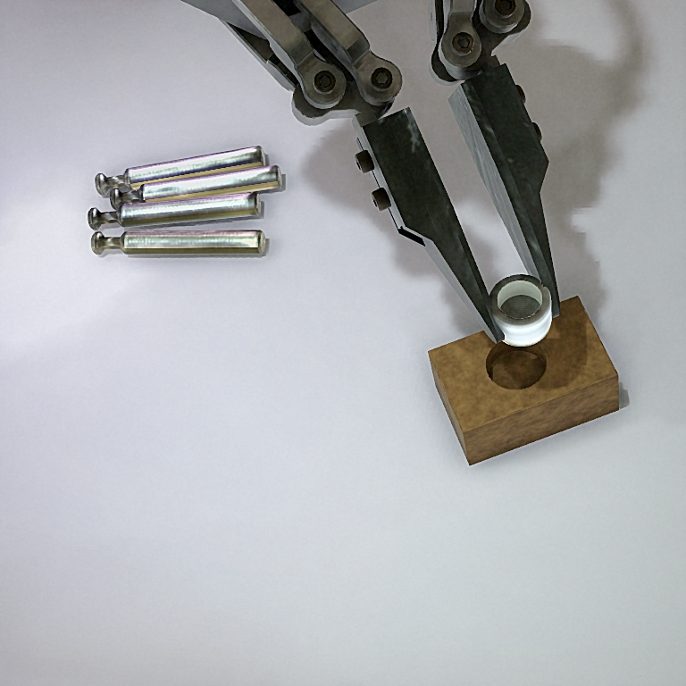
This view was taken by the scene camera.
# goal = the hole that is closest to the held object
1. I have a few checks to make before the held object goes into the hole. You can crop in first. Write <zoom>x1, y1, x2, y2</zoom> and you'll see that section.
<zoom>440, 250, 640, 450</zoom>
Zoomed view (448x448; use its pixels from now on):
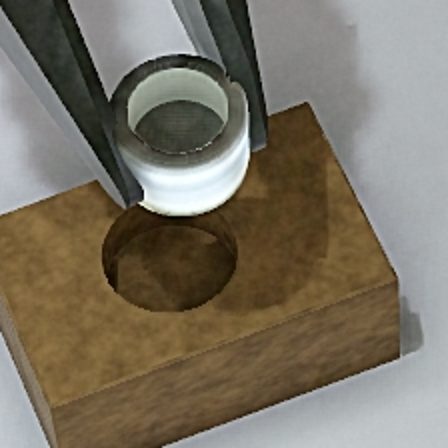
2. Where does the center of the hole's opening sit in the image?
(169, 253)
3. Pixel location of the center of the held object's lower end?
(182, 166)
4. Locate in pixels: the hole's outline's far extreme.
(162, 195)
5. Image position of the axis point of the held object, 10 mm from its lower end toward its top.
(178, 118)
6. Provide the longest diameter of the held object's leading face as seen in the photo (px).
131
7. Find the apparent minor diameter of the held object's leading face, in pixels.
111
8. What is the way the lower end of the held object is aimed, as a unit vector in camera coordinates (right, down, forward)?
[0.15, 0.51, 0.85]
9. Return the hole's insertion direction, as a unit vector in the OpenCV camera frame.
[0.16, 0.51, 0.84]
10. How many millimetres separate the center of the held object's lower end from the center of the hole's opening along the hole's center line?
26.7 mm
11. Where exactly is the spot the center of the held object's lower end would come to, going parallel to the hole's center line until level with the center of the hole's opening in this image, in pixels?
(196, 285)
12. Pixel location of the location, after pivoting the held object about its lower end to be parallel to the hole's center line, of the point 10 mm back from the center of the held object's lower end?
(176, 117)
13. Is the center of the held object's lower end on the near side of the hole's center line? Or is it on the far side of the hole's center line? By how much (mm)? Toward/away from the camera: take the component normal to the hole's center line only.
4.8 mm to the near side
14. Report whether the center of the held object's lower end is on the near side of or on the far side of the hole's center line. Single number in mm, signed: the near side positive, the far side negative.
4.8
